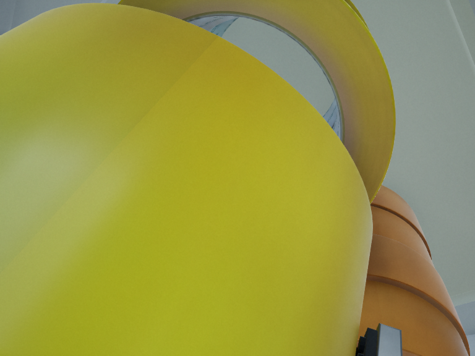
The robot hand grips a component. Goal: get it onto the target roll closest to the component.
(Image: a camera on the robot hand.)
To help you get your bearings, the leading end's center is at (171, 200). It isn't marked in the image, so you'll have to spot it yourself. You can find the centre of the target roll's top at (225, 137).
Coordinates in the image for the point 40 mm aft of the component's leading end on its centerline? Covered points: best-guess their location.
(95, 316)
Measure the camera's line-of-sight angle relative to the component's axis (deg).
59 degrees
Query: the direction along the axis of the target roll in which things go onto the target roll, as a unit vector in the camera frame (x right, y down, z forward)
[0.23, -0.40, 0.89]
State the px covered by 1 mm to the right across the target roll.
2.6
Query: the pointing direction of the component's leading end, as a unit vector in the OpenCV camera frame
[0.36, -0.68, 0.64]
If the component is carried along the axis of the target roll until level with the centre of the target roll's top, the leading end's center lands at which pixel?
(202, 165)
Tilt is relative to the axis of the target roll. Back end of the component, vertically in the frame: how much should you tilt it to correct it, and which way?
21°, up
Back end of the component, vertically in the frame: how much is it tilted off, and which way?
21°, down
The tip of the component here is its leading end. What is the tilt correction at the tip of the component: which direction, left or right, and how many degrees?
Left, 9°
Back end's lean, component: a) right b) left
b
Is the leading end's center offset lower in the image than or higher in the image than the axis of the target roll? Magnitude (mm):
Lower, 12.5 mm
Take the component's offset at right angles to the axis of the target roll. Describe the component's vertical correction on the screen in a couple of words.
Move it up
